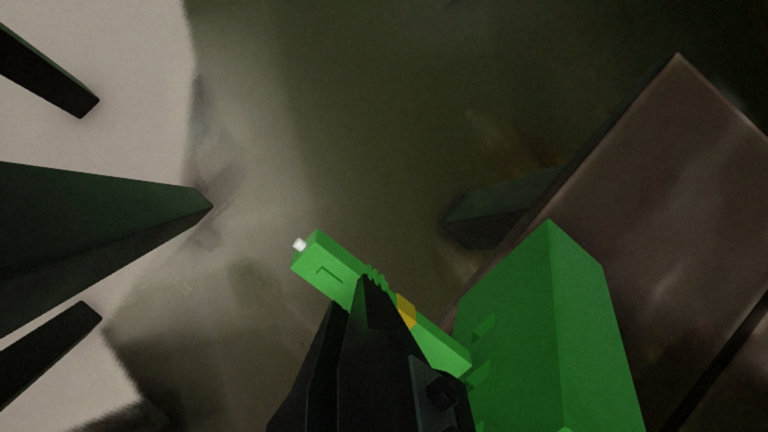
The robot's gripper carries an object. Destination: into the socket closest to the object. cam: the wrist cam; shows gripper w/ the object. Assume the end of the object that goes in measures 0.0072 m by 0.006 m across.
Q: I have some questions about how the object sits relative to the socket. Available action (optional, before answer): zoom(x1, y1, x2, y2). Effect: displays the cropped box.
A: zoom(370, 300, 500, 430)
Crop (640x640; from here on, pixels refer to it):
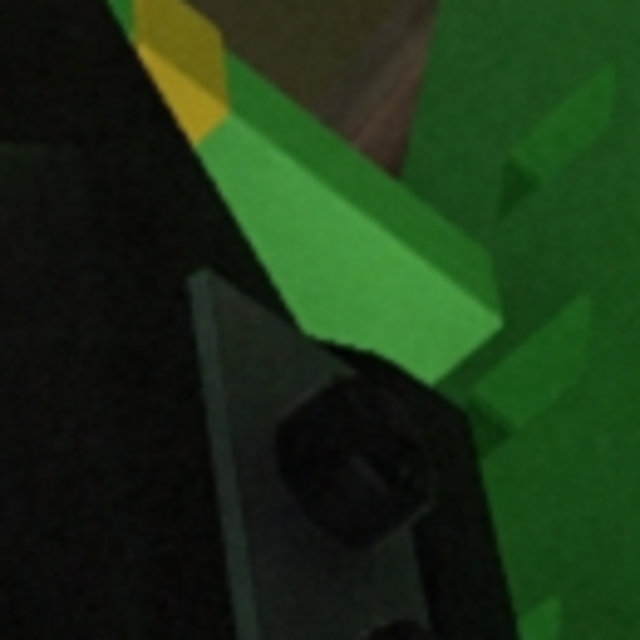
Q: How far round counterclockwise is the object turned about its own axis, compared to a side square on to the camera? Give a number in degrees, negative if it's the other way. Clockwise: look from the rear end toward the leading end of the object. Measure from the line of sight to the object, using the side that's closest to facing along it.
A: -26
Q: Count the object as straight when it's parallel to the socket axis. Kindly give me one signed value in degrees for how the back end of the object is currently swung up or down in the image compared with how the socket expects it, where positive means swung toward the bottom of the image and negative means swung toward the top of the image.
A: +3°
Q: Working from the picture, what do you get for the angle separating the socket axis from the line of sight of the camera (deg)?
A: 70°
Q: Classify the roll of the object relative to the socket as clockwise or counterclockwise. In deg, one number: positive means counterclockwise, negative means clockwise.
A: +5
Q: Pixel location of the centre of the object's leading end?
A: (449, 331)
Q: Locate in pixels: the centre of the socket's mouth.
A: (524, 382)
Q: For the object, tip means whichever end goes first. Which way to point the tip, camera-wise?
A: Toward the camera.
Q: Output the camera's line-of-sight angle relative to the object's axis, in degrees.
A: 59°
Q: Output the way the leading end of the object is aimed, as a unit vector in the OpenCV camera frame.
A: [0.74, 0.60, 0.30]
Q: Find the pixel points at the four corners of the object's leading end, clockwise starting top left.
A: (392, 335), (492, 250), (510, 326), (406, 414)
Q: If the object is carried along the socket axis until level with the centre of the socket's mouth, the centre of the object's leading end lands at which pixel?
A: (507, 380)
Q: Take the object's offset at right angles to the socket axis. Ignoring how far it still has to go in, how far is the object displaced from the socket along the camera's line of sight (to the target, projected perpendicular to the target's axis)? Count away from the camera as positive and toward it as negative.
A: +2.1 mm
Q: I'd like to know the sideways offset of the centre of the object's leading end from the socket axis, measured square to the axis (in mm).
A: 2.2 mm
